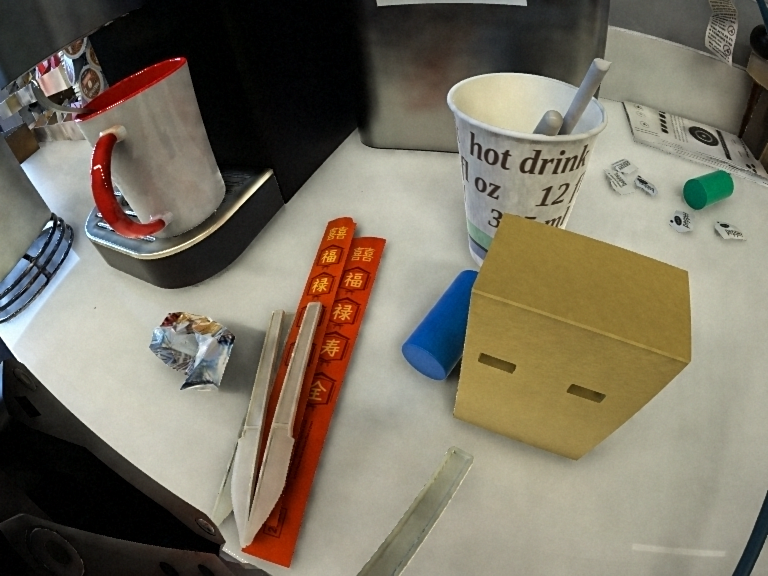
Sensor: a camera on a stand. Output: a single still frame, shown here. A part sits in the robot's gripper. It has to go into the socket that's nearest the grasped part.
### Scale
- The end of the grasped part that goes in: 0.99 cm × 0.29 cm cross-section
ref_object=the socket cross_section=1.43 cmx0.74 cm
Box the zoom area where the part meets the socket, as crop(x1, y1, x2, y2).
crop(360, 300, 600, 540)
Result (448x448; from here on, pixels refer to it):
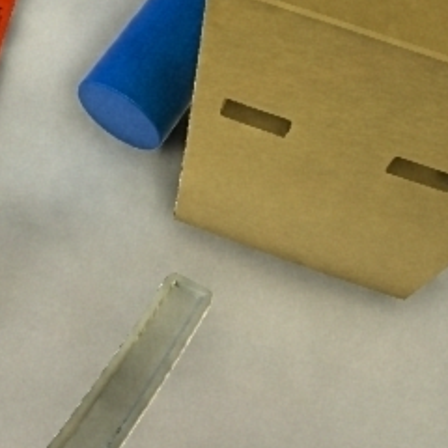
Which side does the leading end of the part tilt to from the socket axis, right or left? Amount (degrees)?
8° right
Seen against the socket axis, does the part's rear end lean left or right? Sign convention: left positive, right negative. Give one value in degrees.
8
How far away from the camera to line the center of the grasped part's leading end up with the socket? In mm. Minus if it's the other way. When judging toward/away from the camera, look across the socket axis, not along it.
-5
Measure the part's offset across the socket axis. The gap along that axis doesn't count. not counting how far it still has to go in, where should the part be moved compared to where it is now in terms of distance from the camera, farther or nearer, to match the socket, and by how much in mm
nearer, 5 mm
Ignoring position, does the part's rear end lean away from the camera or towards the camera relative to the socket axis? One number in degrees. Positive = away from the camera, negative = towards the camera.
-2
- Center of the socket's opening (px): (255, 118)
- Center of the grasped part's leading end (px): (193, 283)
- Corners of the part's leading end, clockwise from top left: (170, 269), (216, 292), (215, 297), (170, 274)
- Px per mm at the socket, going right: 5.0
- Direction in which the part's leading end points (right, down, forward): [0.57, -0.65, 0.50]
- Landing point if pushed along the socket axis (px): (255, 130)
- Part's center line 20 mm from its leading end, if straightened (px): (148, 382)
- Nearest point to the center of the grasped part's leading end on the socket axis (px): (192, 275)
